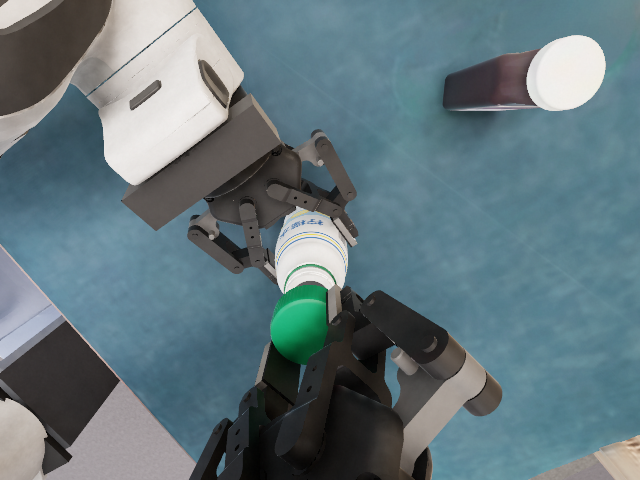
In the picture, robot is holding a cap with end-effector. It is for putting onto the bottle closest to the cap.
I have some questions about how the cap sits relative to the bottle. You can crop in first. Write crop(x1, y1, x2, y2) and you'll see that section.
crop(250, 240, 390, 380)
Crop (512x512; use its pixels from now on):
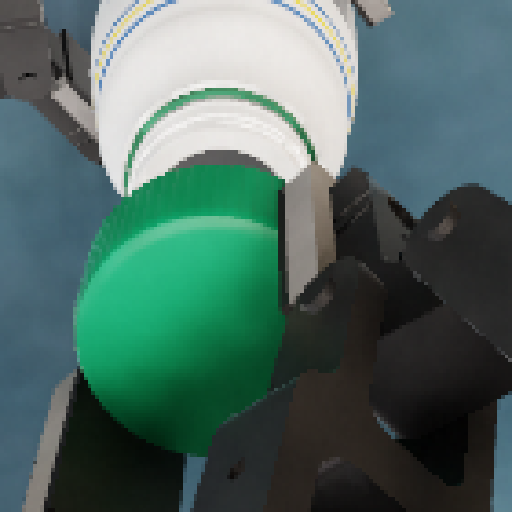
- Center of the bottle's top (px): (221, 214)
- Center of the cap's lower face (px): (219, 284)
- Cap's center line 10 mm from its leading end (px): (216, 317)
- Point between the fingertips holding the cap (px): (229, 331)
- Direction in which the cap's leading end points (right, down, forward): [0.03, -0.30, 0.95]
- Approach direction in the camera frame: [-0.01, -0.30, 0.95]
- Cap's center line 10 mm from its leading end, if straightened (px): (218, 317)
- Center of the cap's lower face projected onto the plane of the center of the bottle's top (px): (221, 182)
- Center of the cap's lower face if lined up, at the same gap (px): (218, 321)
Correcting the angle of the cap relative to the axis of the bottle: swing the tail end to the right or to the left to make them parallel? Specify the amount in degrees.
Right, 2 deg
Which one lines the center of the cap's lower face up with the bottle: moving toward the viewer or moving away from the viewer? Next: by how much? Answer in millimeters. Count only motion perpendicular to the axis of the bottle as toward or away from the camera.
Away, 6.5 mm
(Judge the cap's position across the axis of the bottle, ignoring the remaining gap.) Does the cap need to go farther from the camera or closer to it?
Farther from the camera, by 6.5 mm.
